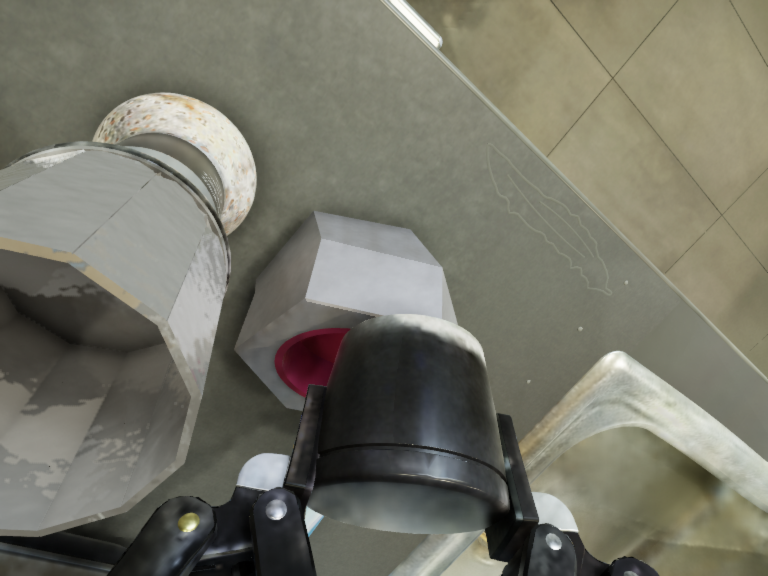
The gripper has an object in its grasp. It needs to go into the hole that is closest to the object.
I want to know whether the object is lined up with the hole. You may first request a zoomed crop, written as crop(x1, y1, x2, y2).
crop(250, 106, 720, 576)
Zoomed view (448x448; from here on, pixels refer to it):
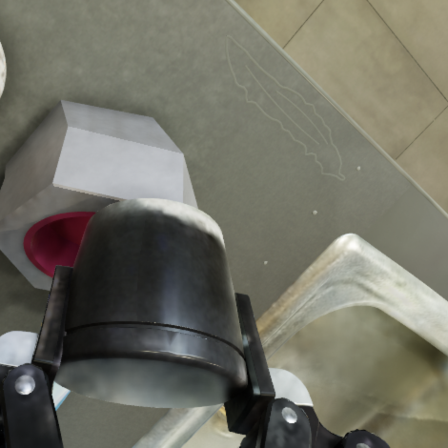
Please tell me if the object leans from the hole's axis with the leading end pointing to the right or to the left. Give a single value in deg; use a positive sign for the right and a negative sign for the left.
0
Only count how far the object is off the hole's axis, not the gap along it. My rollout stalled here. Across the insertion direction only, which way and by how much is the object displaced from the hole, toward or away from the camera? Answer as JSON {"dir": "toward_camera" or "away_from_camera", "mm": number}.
{"dir": "toward_camera", "mm": 29.3}
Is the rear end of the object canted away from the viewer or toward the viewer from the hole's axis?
Away
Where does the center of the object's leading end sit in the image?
(153, 236)
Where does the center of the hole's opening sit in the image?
(97, 256)
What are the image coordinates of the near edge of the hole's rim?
(98, 217)
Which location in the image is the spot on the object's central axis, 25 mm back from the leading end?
(148, 300)
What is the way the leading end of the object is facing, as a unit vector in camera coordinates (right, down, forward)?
[0.10, -0.77, 0.63]
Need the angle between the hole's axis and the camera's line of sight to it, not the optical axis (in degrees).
60
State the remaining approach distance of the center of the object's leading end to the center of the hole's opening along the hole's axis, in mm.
6.1 mm
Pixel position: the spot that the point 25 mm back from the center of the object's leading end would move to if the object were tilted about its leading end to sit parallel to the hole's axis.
(149, 299)
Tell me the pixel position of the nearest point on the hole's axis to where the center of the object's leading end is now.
(95, 269)
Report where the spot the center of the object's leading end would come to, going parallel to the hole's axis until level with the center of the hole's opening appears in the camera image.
(154, 223)
